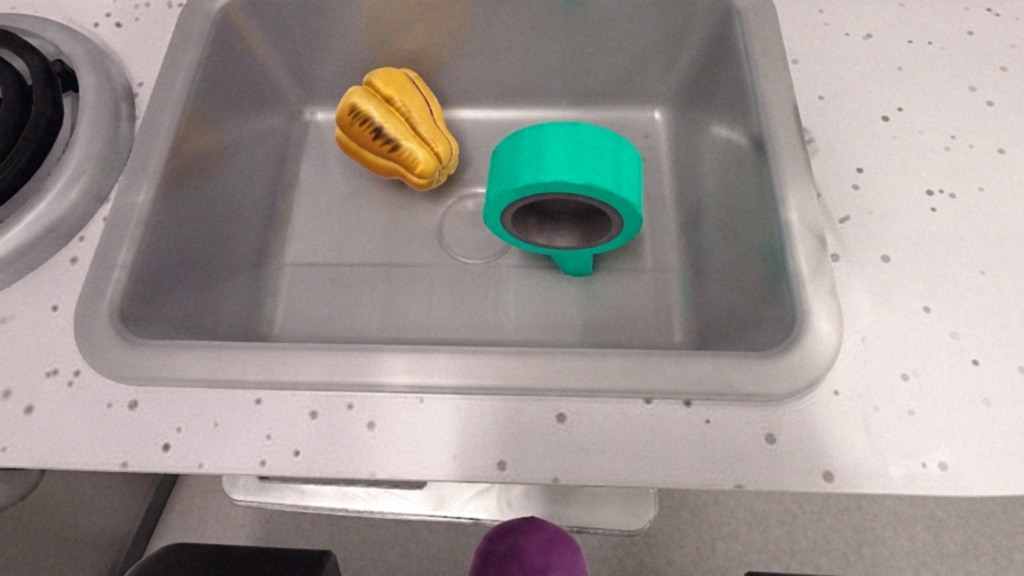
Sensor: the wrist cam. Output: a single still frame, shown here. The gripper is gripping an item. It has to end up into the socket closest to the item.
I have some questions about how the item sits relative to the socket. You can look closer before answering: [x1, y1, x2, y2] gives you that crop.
[170, 16, 730, 576]
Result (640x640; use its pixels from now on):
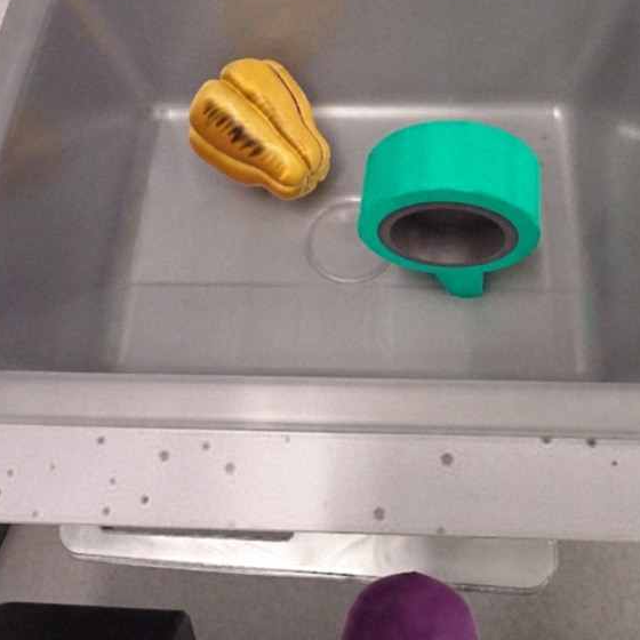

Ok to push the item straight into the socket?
Not yet. Shift the item 2 mm right. Then guide it straight in.

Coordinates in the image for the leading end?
(415,571)

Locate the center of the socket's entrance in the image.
(446,238)

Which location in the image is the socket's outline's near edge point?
(449,208)

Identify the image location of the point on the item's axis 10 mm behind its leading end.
(412,612)

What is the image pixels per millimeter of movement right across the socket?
3.0

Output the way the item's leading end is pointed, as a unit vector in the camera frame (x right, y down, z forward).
[0.09, -0.94, 0.32]

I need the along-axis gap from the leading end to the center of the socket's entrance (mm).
102 mm

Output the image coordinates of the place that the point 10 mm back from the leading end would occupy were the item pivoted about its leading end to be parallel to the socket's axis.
(411,612)
